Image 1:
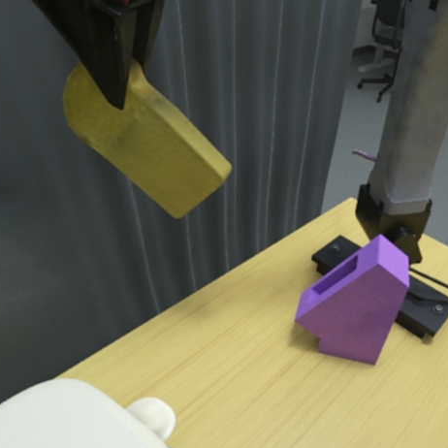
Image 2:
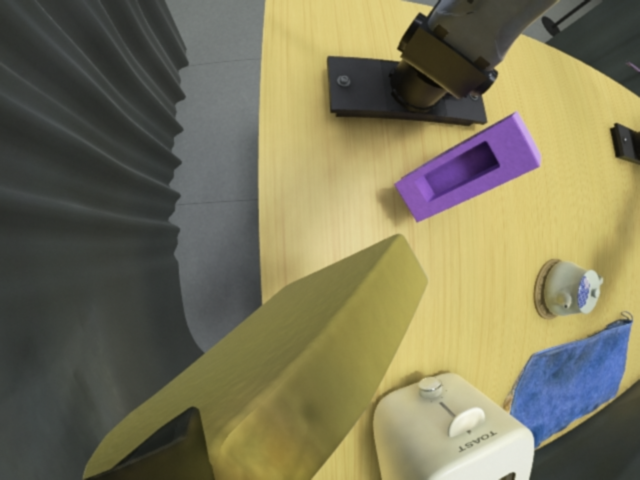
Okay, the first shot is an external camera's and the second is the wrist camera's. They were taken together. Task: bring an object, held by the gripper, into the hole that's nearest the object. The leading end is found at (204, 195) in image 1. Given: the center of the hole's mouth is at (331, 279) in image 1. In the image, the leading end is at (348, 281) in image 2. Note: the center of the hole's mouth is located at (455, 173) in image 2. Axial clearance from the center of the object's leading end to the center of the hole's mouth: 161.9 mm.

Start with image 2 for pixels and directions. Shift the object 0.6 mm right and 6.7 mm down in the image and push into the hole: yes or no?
No. That move goes the wrong way. Tilt the object's rear end 9.0 degrees left and 7.4 degrees down in the image, pivoting on its leading end. Move the object 0.6 mm right and 6.7 mm up in the image. Then slide it straight in.
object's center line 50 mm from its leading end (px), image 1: (163, 156)
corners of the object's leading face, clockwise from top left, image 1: (188, 207), (233, 169), (224, 182), (178, 220)
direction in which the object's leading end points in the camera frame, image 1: [0.65, 0.62, 0.45]
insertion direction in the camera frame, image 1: [0.78, 0.54, 0.31]
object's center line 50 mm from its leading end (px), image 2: (289, 347)
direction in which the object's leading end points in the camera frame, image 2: [0.51, -0.40, 0.76]
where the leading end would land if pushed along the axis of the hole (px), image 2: (453, 180)
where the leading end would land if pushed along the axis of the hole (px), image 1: (328, 284)

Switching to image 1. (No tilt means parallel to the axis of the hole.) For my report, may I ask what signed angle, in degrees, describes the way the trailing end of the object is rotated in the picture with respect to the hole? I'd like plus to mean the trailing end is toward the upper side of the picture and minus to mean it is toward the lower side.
+8.3°
